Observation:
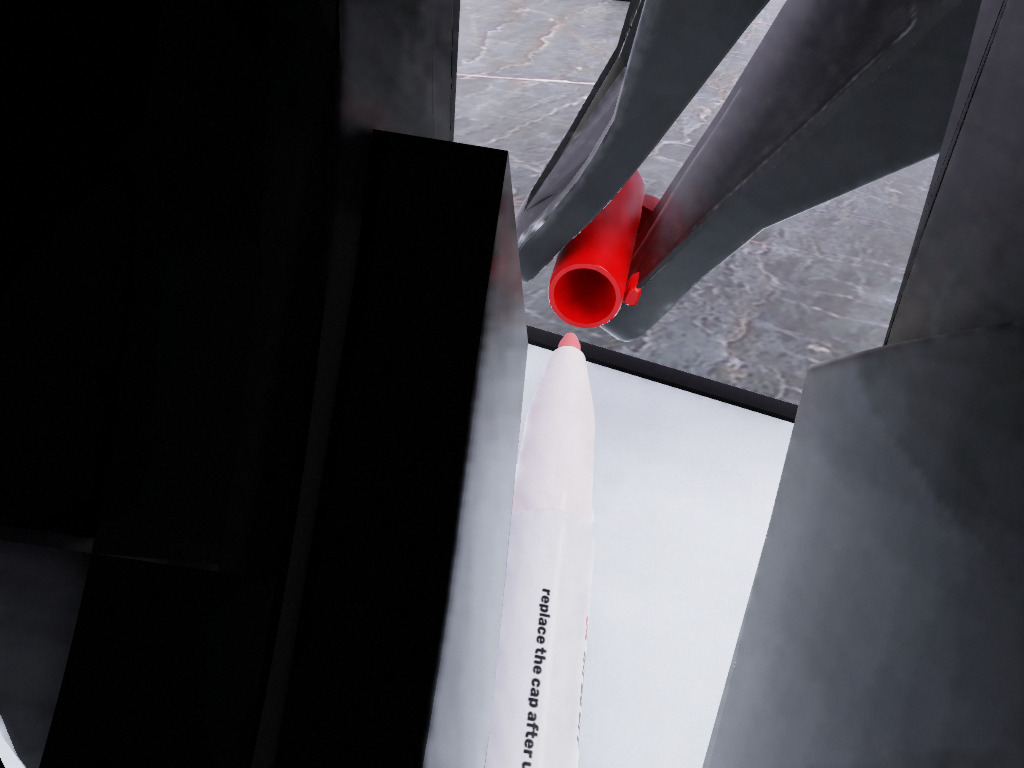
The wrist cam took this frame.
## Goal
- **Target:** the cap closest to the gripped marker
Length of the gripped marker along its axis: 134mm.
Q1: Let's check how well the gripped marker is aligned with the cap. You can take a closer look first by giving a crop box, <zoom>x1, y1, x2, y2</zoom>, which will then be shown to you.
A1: <zoom>450, 130, 770, 450</zoom>
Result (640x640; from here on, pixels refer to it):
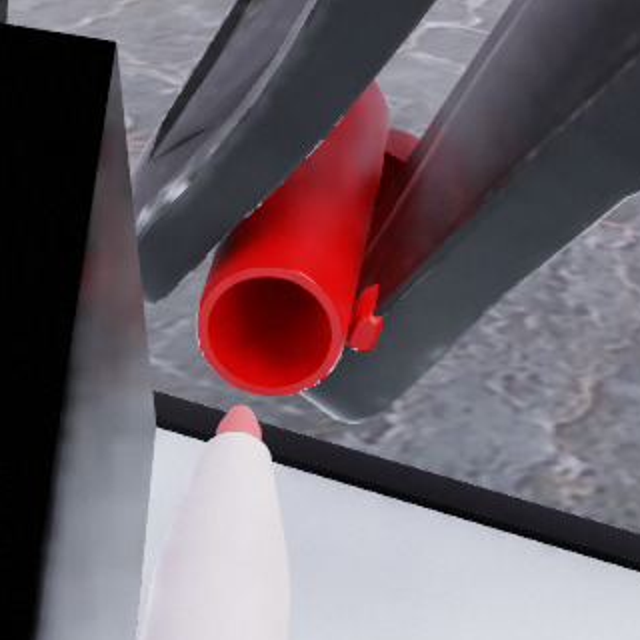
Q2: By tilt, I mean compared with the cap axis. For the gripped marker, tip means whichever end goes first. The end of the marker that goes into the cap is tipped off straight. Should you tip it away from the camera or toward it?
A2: away
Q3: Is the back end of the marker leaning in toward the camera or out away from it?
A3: away
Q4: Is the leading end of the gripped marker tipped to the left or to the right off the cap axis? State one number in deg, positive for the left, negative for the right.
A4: 5
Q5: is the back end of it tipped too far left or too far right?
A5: right
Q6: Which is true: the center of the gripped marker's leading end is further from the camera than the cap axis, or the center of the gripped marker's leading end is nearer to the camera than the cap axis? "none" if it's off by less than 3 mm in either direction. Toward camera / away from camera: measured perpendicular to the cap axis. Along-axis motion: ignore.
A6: none
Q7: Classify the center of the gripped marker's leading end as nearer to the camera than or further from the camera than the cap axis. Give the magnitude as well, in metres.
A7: nearer, 0.002 m
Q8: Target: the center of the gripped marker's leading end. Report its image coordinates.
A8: [242, 411]
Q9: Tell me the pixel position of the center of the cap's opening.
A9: [269, 332]
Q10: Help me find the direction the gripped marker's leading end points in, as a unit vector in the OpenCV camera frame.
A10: [0.12, -0.69, 0.72]
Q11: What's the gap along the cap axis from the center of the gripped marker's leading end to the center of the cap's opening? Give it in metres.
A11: 0.014 m
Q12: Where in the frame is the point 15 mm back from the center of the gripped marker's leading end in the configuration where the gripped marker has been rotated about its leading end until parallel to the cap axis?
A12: [208, 539]
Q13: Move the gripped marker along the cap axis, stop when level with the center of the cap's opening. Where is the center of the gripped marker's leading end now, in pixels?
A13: [269, 310]
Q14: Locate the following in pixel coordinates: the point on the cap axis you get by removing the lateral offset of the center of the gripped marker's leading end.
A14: [242, 435]
